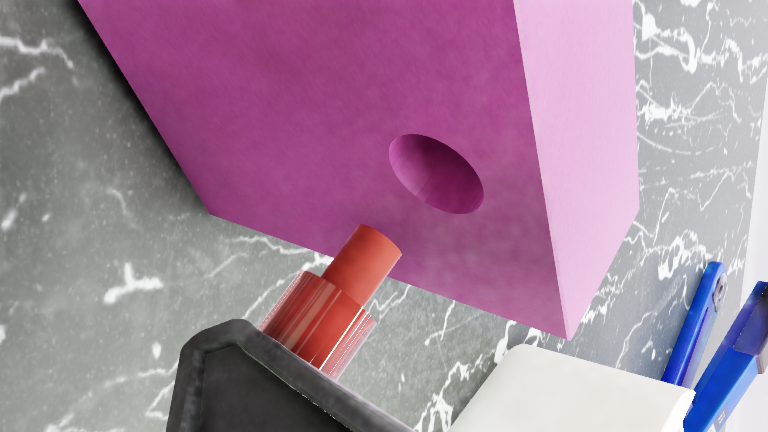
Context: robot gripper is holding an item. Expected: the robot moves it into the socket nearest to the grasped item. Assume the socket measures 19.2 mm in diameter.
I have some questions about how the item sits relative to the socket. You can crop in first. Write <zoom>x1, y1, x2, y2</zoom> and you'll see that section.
<zoom>220, 72, 580, 432</zoom>
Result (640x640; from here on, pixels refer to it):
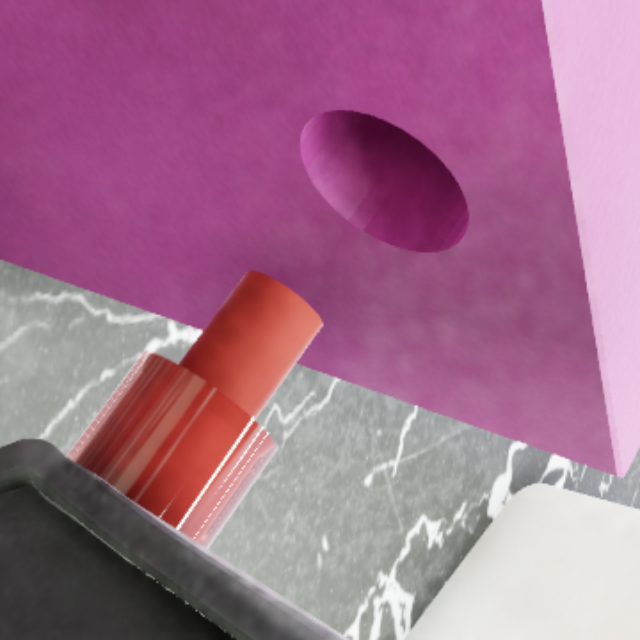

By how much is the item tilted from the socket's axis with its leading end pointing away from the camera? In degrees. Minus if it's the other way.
-13

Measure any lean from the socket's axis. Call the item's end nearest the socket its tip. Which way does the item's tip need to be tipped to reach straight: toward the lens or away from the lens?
Away from the lens, by 13°.

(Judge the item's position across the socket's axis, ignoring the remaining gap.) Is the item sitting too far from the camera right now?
Yes

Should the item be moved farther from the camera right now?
No

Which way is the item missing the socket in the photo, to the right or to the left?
It's missing it to the left.

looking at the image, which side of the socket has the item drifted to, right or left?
left

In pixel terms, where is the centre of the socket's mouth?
[382, 183]

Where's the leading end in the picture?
[284, 299]

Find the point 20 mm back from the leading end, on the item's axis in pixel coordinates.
[161, 468]

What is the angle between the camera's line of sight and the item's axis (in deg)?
76°

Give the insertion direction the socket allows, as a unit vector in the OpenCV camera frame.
[0.52, -0.70, 0.48]

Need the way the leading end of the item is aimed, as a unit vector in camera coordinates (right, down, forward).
[0.57, -0.78, 0.26]

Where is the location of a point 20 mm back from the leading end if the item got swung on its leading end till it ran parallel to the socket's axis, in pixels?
[166, 459]

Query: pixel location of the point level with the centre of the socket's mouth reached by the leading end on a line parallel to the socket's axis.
[362, 192]
